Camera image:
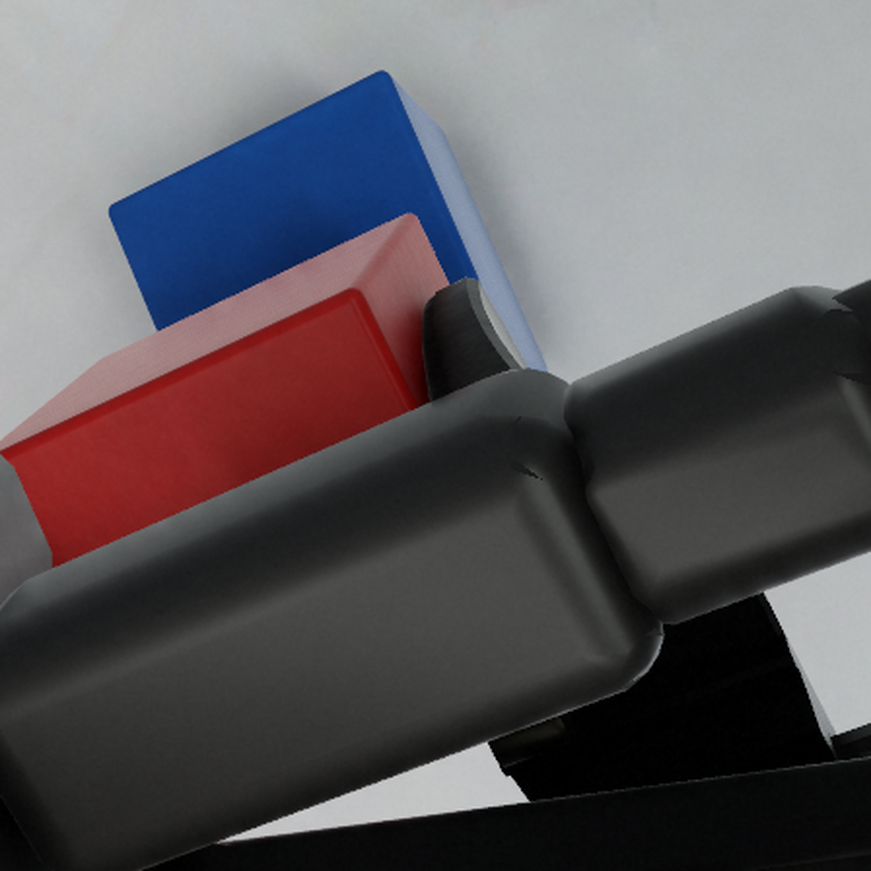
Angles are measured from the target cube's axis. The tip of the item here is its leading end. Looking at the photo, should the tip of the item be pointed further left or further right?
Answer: It should be pointed further right.
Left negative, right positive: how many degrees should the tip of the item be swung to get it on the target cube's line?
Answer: 3°
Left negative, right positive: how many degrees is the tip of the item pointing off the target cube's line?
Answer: -3°
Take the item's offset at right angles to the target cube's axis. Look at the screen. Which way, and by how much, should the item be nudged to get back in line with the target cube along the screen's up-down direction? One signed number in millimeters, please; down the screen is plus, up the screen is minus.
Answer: -23.5 mm
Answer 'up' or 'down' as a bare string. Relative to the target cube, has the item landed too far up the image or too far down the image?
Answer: down
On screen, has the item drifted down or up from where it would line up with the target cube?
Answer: Down
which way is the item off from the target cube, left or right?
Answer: right
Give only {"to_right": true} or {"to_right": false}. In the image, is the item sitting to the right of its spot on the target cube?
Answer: {"to_right": true}
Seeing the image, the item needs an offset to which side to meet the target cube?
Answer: The left
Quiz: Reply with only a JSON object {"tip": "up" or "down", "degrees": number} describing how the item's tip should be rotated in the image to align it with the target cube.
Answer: {"tip": "down", "degrees": 17}
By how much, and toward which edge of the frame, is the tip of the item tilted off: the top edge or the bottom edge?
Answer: 17° toward the top edge
